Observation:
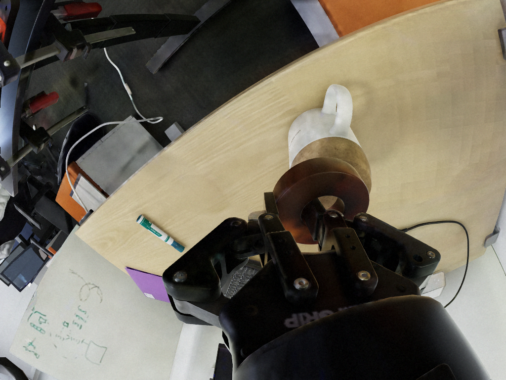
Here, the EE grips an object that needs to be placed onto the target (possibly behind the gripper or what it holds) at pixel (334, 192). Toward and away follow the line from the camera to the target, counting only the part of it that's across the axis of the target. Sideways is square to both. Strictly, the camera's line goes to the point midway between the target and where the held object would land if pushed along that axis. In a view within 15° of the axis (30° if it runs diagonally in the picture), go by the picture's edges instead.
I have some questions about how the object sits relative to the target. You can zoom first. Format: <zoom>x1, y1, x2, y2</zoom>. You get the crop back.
<zoom>200, 90, 390, 280</zoom>
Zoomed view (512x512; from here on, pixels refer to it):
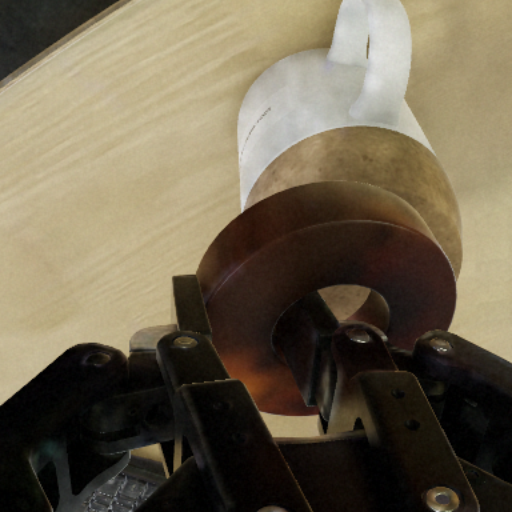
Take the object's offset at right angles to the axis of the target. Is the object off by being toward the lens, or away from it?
Toward the lens, 23.7 mm.
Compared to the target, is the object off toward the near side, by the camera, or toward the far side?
Toward the near side, 23.7 mm.
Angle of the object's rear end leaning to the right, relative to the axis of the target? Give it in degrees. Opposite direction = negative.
7.5
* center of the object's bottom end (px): (317, 288)
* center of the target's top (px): (362, 275)
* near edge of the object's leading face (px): (291, 185)
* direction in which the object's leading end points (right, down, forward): [-0.01, -0.63, 0.78]
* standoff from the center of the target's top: 28.1 mm
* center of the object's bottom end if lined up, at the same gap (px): (375, 332)
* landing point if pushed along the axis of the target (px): (308, 232)
